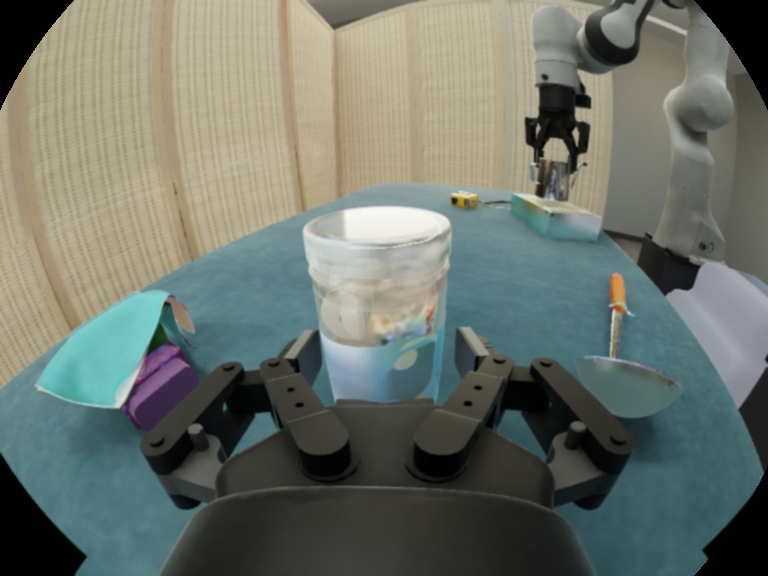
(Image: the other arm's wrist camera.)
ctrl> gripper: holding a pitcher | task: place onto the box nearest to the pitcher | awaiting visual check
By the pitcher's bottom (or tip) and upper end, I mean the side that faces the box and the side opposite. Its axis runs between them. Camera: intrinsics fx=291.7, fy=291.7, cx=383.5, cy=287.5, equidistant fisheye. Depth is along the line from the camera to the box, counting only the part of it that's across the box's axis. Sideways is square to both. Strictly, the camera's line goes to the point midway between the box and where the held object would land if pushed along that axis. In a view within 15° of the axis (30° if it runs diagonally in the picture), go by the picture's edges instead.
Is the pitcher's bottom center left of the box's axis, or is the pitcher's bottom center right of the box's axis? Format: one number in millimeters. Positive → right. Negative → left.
-6.3

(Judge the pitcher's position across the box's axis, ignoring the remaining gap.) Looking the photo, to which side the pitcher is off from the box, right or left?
Left

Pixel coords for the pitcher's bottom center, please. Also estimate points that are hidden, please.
(551,198)

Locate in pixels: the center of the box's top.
(553,203)

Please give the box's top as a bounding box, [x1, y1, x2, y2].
[511, 193, 602, 217]

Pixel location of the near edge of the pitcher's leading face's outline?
(551,200)

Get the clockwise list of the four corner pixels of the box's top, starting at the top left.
(511,193), (556,197), (602,217), (550,212)

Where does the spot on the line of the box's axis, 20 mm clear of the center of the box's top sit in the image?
(554,193)

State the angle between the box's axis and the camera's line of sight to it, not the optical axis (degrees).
82°

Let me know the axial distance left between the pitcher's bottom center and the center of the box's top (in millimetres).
9.9 mm

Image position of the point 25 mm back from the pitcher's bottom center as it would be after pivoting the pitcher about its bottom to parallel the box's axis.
(552,186)
